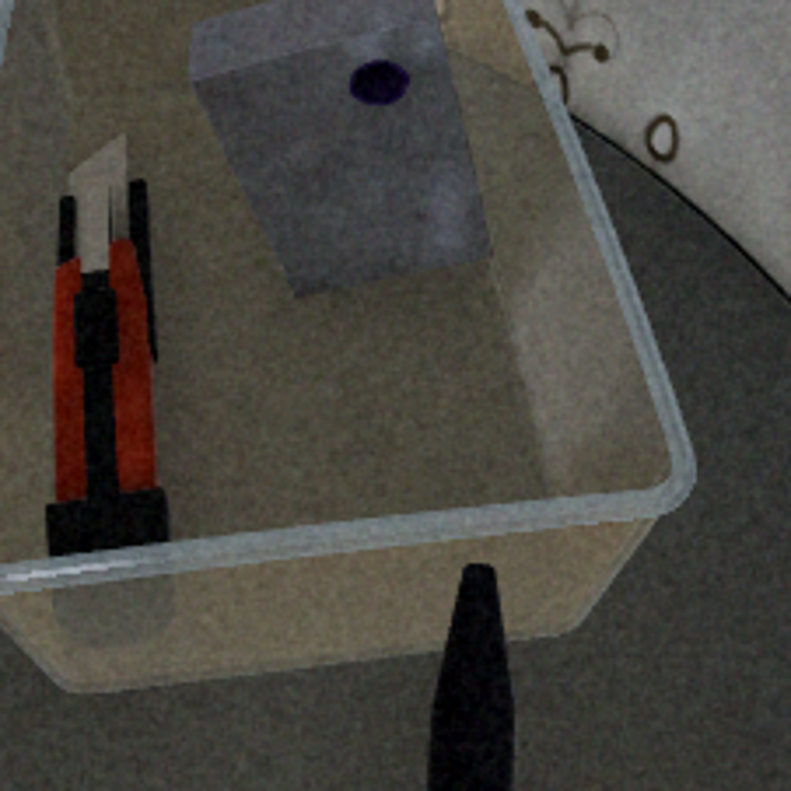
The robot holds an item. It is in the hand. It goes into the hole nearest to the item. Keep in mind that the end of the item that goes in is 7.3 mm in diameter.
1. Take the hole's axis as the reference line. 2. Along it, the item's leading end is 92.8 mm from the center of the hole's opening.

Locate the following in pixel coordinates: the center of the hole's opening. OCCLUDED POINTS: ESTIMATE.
(379, 83)
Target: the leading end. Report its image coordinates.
(479, 562)
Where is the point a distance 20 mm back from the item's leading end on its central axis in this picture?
(472, 723)
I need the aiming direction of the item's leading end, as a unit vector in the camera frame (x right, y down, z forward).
[0.06, -0.93, 0.36]
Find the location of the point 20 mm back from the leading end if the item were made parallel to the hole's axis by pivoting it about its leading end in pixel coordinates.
(500, 721)
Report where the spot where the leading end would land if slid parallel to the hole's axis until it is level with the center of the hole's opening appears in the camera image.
(405, 76)
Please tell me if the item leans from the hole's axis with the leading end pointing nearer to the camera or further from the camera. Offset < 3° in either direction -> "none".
none
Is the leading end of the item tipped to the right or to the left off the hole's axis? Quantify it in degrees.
Right, 9°
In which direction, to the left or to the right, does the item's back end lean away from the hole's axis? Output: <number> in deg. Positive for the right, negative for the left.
-9
